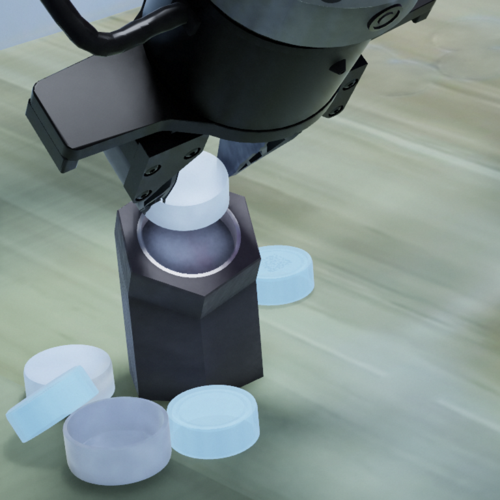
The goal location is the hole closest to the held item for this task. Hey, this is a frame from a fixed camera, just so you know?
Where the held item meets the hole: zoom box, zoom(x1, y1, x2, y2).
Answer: zoom(60, 80, 310, 330)
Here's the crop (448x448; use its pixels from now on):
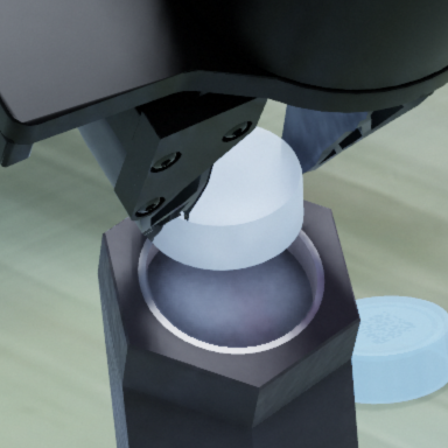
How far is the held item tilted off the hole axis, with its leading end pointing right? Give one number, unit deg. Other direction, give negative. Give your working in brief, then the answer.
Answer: Leading end at (223,216)
10 mm back along its center line: (222,180)
If it were straight, that would be at (228,188)
The difference has a component of 7.8 px left
At about 5.0 px/mm, that's 7.8 / 5.0 = 1.6 mm
Its rear end leans asin(1.6 / 10) = 9° that way, so its leading end points right
So: +9
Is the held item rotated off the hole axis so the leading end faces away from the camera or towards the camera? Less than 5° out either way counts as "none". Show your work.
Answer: If it were straight, the held item would be seen about 36° from end-on
It's seen about 48° from end-on
Its rear end leans 48 - 36 = 12° away from the camera, so its leading end points towards the camera
So: towards
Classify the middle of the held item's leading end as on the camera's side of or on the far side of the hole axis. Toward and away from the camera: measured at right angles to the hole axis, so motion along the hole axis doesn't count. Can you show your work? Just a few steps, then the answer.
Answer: Leading end at (223,216), hole at (231,275)
Gap along the axis ≈ 5.1 mm
Pushed straight in, it lands at (221,231)
Its miss has a component of 41.3 px away from the camera
Scale that way ≈ 4.03 px/mm
Offset = 41.3 / 4.03 = 10.2 mm
So: far side
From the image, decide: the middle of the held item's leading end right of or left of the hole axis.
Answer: left
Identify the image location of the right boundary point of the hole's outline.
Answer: (316,290)
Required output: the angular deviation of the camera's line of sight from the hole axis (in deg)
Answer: 35°
